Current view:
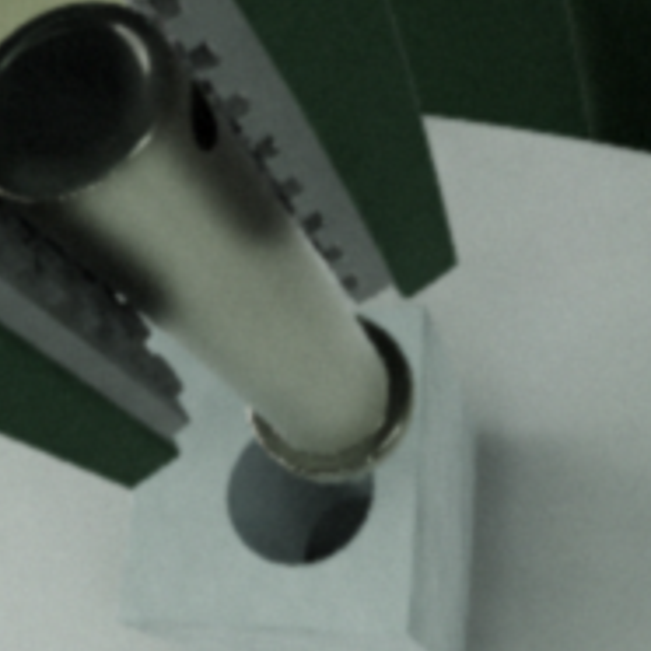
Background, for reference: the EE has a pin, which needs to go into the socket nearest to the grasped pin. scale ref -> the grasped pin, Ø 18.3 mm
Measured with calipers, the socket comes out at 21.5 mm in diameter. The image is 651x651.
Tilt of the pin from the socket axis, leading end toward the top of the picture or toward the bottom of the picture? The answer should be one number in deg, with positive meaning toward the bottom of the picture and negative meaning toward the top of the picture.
-6
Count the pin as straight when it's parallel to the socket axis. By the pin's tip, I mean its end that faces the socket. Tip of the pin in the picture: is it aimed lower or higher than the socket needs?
higher
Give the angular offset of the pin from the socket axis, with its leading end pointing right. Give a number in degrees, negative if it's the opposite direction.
-2
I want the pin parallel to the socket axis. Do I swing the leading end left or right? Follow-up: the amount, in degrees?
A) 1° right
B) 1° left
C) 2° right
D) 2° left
C
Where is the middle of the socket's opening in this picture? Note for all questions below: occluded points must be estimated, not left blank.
[299, 489]
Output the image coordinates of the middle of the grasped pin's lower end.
[333, 400]
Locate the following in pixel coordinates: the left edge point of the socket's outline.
[227, 503]
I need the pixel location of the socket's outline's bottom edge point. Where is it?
[305, 565]
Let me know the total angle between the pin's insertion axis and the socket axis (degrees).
7
